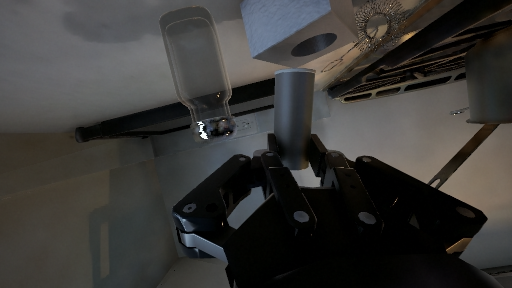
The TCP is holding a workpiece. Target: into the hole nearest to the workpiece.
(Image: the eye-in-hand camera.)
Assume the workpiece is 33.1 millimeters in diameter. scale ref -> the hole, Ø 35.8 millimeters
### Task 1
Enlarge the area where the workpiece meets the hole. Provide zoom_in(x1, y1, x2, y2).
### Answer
zoom_in(200, 30, 380, 210)
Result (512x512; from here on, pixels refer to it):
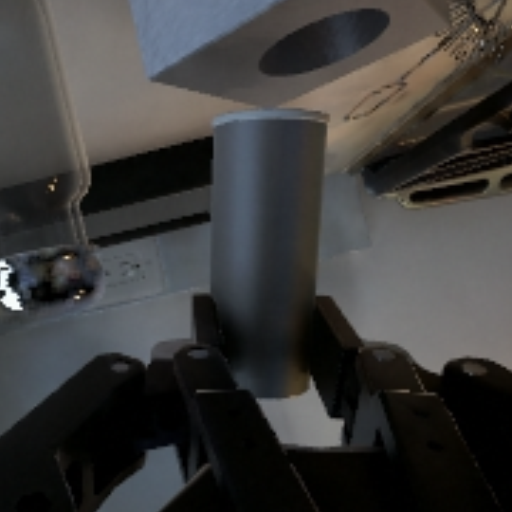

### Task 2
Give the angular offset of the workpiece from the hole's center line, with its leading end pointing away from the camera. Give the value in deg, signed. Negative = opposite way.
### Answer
-5

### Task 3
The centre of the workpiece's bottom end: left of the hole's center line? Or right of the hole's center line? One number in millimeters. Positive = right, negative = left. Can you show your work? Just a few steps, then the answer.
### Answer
Leading end at x=269, y=118, hole at x=321, y=46
Gap along the axis ≈ 15.5 mm
Pushed straight in, it lands at x=258, y=65
Its miss has a component of 66.4 px left
Scale that way ≈ 3.76 px/mm
Offset = 66.4 / 3.76 = 17.7 mm
Answer: -17.7

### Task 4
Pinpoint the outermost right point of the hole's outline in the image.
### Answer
x=389, y=21

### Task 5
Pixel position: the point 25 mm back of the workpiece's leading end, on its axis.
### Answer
x=265, y=207

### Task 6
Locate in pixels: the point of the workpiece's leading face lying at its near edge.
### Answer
x=262, y=108

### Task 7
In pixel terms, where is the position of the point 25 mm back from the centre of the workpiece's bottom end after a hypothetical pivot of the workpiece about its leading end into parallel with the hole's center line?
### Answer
x=288, y=204
